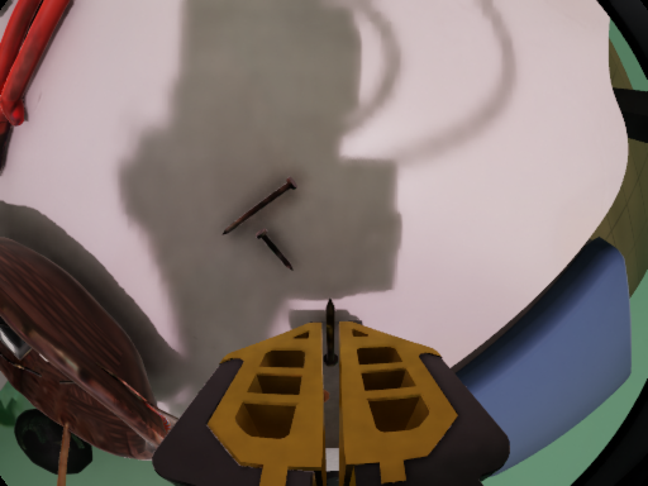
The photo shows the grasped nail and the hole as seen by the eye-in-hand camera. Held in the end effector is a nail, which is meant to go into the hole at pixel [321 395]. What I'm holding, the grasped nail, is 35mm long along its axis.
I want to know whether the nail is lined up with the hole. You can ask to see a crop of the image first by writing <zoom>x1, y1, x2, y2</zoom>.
<zoom>270, 300, 400, 430</zoom>
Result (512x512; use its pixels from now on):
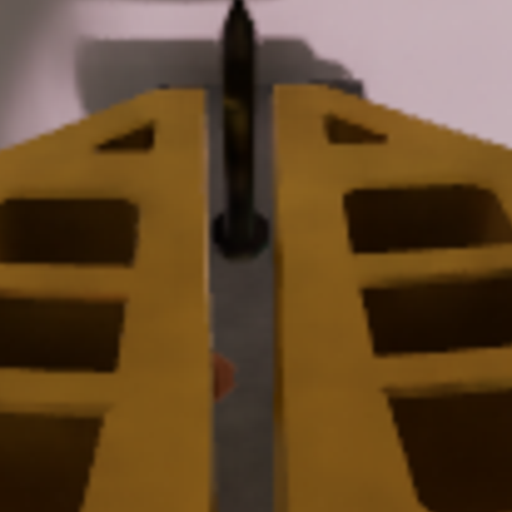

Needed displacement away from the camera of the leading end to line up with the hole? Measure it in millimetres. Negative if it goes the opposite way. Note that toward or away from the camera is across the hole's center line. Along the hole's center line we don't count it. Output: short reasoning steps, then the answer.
Leading end at [239, 237], hole at [203, 376]
Gap along the axis ≈ 20.9 mm
Pushed straight in, it lands at [240, 351]
Its miss has a component of 24.3 px further from the camera
Scale that way ≈ 7.17 px/mm
Offset = 24.3 / 7.17 = 3.4 mm
So: -3.4

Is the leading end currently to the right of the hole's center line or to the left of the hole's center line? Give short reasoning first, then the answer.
Leading end at [239, 237], hole at [203, 376]
Gap along the axis ≈ 20.9 mm
Pushed straight in, it lands at [240, 351]
Its miss has a component of 38.2 px to the right
Scale that way ≈ 8.98 px/mm
Offset = 38.2 / 8.98 = 4.3 mm
So: right

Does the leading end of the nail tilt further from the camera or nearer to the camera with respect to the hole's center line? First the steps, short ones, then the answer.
Leading end at [239, 237]
30 mm back along its center line: [238, 36]
If it were straight, that would be at [236, 5]
The difference has a component of 28.7 px nearer to the camera
At about 7.68 px/mm, that's 28.7 / 7.68 = 3.7 mm
Its tail end leans asin(3.7 / 30) = 7° that way, so its leading end points further from the camera
So: further
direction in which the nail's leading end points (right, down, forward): [0.02, 0.84, 0.54]
